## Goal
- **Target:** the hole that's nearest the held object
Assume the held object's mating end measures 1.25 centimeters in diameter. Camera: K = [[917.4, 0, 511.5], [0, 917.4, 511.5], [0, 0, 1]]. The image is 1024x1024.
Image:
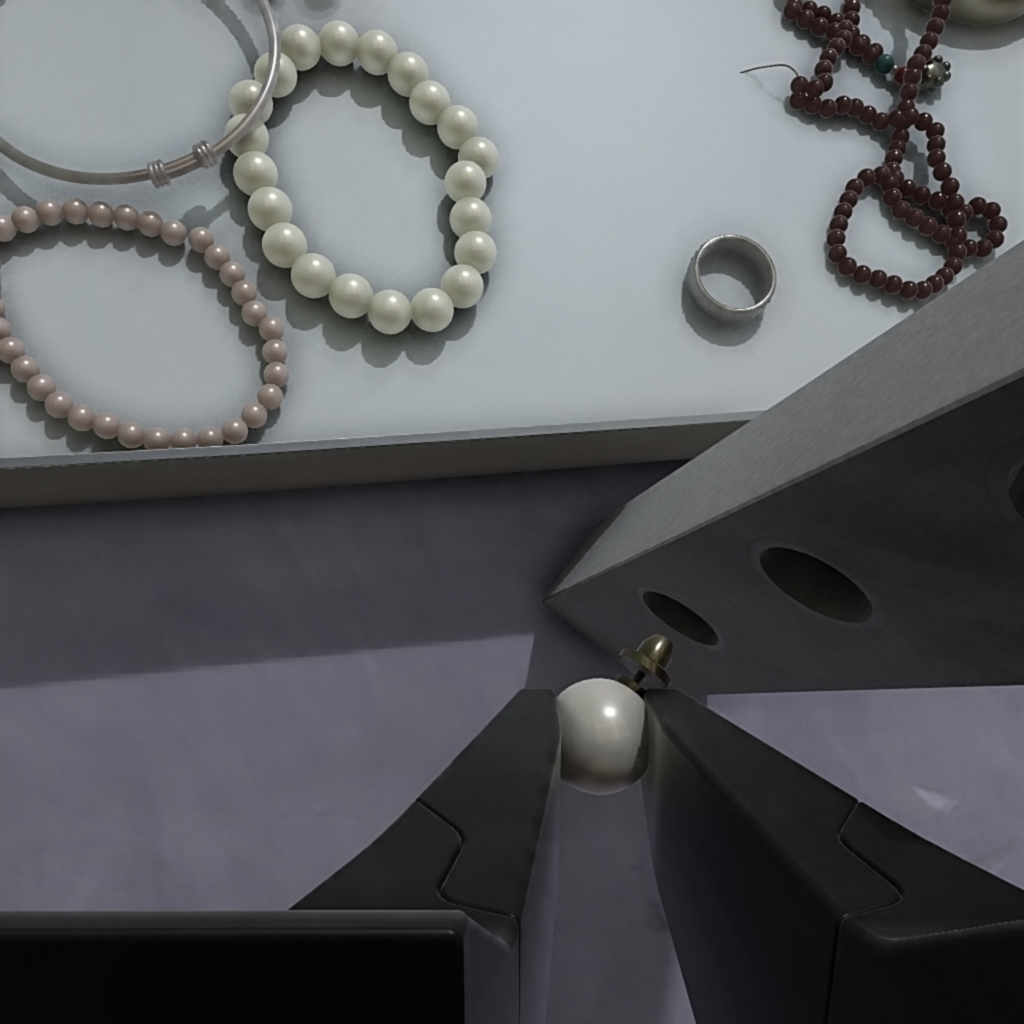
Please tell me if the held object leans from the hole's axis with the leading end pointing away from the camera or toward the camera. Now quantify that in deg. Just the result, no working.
toward, 0.1 degrees
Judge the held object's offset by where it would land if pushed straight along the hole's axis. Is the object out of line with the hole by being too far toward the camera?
Yes
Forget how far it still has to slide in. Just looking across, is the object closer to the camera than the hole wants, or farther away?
closer
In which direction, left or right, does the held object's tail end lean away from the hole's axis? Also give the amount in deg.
left, 0.6 degrees
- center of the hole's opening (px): (814, 585)
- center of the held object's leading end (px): (665, 638)
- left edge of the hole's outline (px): (760, 553)
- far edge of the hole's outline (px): (799, 603)
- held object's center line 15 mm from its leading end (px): (594, 742)
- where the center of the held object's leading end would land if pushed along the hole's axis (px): (739, 527)
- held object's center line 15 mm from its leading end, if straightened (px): (595, 743)
